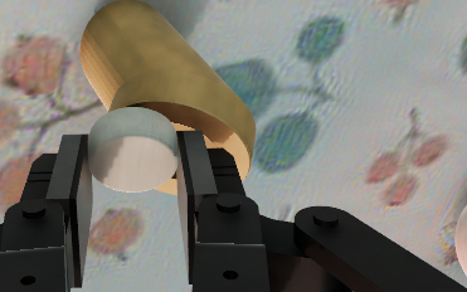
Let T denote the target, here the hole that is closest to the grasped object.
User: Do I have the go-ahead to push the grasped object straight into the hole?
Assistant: Not yet. Tilt the grasped object's tail end 15° to the left and 7° further from the camera, pivoting on its leading end. Move the grasped object 12 mm to the right and 9 mm further from the camera. Then slide it straight in.
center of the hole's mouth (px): [174, 152]
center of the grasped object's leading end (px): [132, 135]
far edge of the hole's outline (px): [166, 177]
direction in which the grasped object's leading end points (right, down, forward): [-0.01, -0.62, 0.78]
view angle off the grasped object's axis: 47°
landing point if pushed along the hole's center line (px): [137, 119]
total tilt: 16°
